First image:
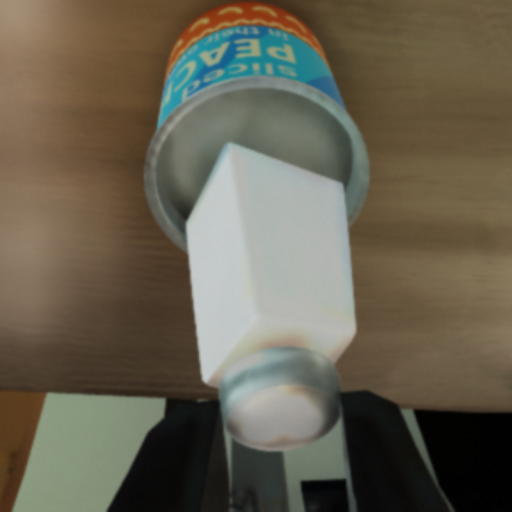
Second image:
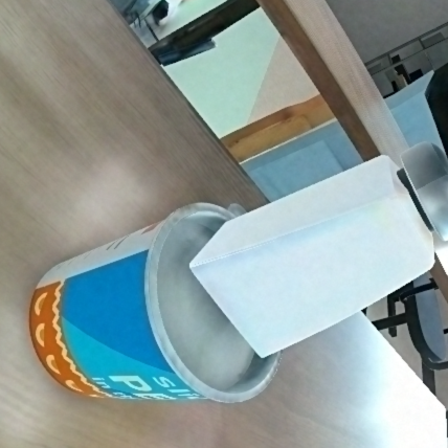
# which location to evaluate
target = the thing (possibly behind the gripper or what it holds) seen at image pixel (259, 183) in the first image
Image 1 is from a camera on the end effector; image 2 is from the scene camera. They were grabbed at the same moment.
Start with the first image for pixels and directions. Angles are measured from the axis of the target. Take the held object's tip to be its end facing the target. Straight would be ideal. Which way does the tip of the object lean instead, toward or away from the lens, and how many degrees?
Toward the lens, 7°
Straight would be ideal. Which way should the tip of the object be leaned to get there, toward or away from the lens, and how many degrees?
Away from the lens, 7°
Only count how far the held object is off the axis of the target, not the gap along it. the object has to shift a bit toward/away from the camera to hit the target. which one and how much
toward, 4 mm
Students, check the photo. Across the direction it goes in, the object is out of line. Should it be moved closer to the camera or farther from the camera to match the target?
Closer
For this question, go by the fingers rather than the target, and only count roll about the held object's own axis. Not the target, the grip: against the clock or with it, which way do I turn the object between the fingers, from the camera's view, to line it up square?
against
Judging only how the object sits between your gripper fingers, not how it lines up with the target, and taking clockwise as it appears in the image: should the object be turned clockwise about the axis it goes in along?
No
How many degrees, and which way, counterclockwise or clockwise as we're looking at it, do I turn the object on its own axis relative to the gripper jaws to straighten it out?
33 degrees counterclockwise
